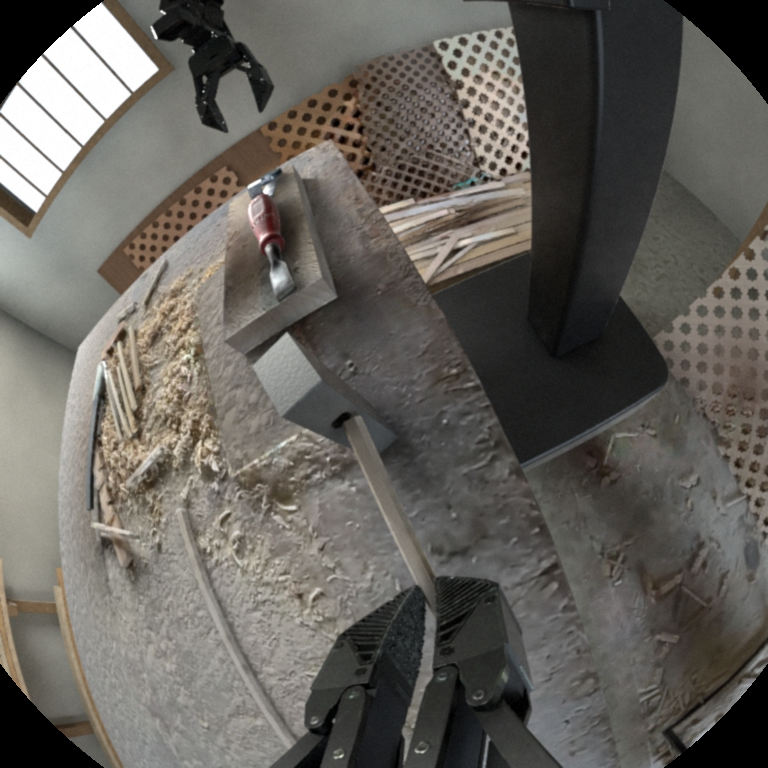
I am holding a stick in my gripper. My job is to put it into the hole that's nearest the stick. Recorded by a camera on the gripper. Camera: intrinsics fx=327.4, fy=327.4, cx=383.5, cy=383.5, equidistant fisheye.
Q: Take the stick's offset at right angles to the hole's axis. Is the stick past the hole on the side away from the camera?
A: Yes
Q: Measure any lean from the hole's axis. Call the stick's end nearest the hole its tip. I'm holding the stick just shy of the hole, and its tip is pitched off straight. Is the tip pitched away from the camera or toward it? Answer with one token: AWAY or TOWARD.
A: TOWARD
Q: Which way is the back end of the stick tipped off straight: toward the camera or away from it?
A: The back end is tipped away from the camera.
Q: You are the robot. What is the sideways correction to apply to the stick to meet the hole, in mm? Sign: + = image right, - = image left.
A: -4.4 mm
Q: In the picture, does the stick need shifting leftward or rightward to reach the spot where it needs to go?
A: It needs shifting leftward.
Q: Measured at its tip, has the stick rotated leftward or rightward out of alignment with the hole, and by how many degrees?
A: Rightward, 13°
